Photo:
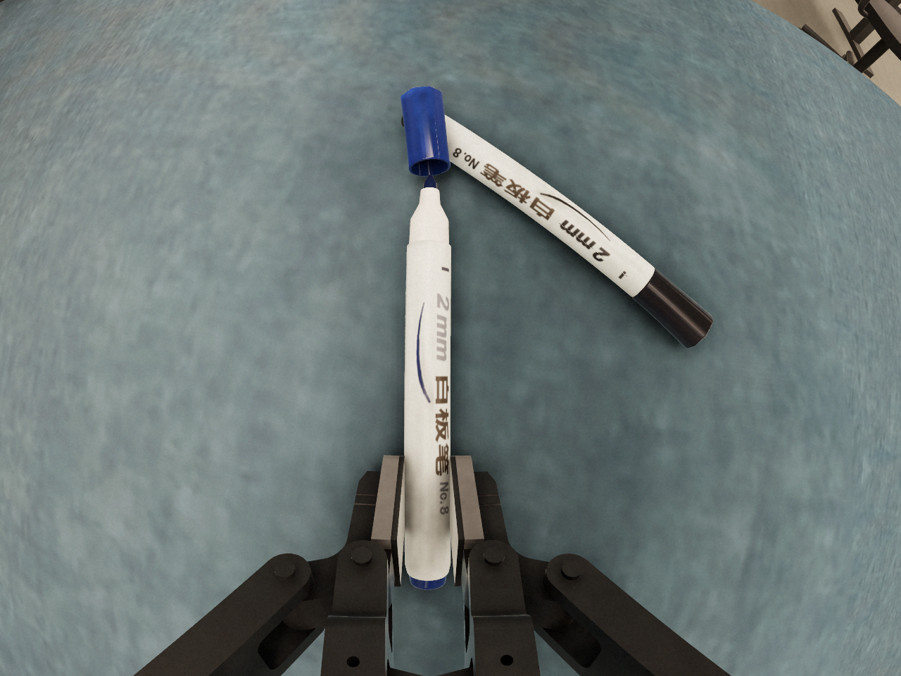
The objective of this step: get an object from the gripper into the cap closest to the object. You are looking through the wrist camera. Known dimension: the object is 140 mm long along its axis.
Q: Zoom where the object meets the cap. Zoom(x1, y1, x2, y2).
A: zoom(360, 150, 470, 260)
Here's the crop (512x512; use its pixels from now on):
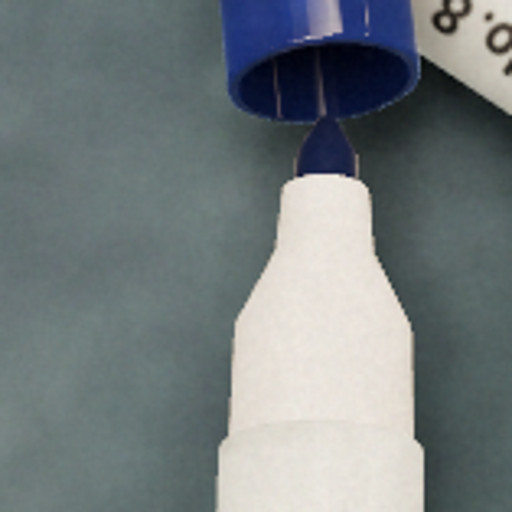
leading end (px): (327, 120)
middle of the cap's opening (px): (324, 82)
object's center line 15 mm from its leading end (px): (323, 304)
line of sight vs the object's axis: 63.9°
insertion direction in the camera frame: [-0.11, -0.99, 0.06]
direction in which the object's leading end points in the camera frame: [0.00, -1.00, 0.08]
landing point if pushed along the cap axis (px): (323, 84)
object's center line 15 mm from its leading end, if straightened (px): (348, 304)
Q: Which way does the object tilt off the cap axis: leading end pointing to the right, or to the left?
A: right
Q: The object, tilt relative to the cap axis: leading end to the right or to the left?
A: right
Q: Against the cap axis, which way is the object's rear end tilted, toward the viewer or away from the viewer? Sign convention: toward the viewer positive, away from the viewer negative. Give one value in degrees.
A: 1.3
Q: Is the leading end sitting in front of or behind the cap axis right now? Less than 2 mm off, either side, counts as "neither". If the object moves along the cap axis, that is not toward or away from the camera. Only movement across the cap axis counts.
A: neither
